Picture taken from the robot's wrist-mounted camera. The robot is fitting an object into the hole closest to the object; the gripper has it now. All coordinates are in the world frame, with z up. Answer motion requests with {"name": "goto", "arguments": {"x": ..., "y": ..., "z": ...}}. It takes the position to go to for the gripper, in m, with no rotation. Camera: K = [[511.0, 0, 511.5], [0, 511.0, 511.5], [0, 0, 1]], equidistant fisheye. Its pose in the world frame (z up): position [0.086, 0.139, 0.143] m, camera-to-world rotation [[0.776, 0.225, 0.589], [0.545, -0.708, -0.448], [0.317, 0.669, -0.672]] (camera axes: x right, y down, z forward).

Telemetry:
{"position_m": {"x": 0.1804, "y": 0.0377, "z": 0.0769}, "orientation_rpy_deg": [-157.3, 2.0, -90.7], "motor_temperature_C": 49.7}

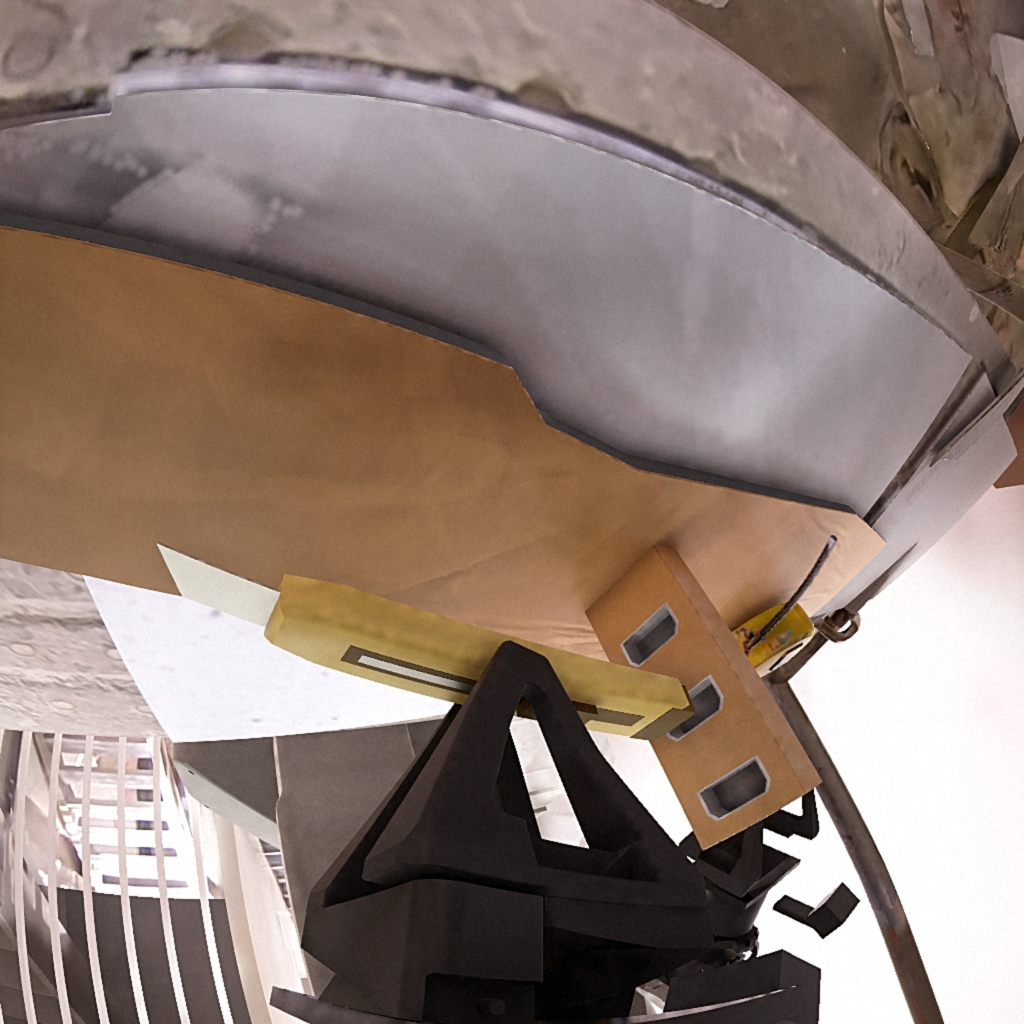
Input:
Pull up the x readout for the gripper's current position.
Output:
0.1804
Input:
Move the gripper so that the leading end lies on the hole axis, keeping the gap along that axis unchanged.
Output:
{"name": "goto", "arguments": {"x": 0.1804, "y": 0.0382, "z": 0.0770}}
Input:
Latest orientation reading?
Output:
[-157.3, 2.0, -90.7]
